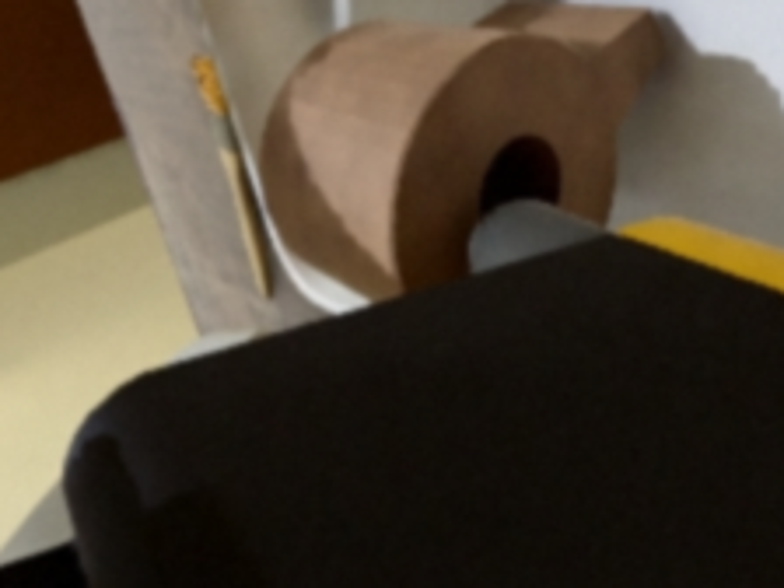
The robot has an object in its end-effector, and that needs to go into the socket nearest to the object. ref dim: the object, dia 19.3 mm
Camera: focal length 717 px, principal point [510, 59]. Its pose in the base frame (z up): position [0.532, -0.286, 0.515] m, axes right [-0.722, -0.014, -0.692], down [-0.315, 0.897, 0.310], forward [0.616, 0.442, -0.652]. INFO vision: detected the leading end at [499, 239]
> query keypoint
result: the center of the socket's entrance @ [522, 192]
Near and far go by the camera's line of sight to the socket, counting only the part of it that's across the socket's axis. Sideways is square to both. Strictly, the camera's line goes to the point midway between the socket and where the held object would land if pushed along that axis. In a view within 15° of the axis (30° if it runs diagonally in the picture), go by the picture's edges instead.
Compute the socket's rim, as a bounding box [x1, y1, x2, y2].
[479, 134, 560, 250]

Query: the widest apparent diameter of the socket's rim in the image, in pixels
118

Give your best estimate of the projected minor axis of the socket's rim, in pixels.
78

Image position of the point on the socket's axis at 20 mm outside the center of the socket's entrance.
[616, 222]

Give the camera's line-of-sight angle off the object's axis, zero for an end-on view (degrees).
37.2

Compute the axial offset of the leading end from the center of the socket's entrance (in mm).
1.3

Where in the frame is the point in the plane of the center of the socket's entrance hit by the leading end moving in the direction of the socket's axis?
[494, 237]

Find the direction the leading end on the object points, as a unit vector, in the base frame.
[0.94, 0.27, -0.23]

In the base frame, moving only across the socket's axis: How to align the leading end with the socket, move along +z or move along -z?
-z

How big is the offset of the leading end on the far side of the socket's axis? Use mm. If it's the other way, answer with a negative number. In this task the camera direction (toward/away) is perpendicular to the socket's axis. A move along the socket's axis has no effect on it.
-3.1

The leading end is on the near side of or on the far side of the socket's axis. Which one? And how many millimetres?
3.1 mm to the near side

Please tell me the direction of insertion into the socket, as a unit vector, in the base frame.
[0.97, 0.23, 0.00]

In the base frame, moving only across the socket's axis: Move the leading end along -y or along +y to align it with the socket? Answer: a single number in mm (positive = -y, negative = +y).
4.5

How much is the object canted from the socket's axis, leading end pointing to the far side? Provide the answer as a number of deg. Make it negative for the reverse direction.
11.8

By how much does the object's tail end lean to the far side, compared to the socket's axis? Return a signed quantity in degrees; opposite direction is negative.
-11.8

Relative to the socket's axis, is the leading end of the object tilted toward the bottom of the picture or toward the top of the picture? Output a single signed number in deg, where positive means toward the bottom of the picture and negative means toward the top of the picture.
-6.6

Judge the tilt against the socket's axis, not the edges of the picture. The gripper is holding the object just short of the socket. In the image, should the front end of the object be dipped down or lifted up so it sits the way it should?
down

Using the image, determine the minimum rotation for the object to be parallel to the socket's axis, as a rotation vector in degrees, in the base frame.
[3, -13, -3]
